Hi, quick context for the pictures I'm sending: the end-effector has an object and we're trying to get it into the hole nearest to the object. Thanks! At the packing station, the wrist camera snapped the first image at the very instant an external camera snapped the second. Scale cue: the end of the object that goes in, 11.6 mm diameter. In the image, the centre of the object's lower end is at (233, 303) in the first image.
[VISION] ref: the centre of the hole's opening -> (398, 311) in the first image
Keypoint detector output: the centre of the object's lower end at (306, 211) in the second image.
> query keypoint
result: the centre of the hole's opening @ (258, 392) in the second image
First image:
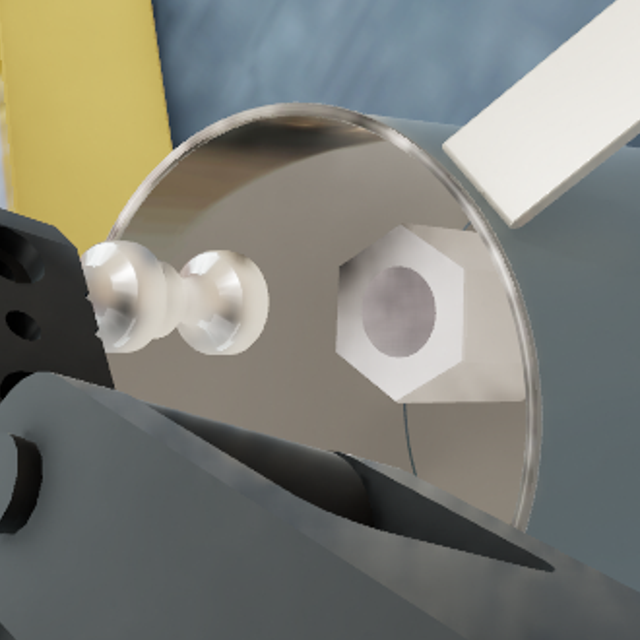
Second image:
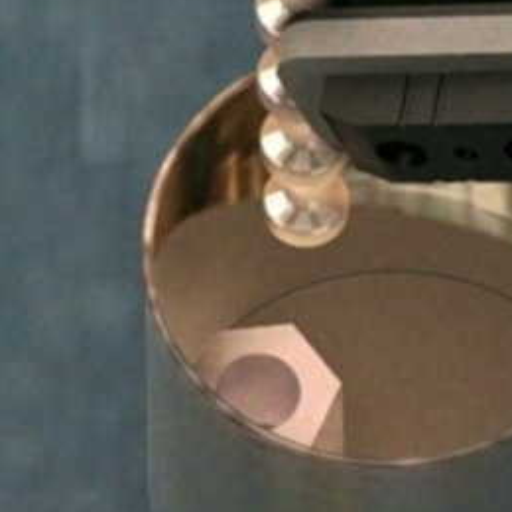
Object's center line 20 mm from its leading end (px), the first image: (105, 296)
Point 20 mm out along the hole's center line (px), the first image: (305, 306)
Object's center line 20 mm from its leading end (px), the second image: (304, 137)
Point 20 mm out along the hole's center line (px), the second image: (254, 329)
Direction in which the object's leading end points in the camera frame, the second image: [0.04, 0.45, 0.89]
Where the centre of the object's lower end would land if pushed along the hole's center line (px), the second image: (310, 359)
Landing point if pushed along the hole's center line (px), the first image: (455, 316)
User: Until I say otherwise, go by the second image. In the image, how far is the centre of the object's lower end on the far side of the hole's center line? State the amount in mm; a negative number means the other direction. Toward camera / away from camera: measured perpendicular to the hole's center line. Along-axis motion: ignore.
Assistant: 4.9
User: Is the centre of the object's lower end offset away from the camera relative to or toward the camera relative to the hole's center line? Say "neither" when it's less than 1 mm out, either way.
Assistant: Away
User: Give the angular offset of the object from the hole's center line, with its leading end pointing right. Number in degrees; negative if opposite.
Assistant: 0
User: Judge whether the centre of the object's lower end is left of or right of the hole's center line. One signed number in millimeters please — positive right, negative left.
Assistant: 7.8
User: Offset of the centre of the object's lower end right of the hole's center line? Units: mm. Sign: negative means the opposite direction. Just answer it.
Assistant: 7.8
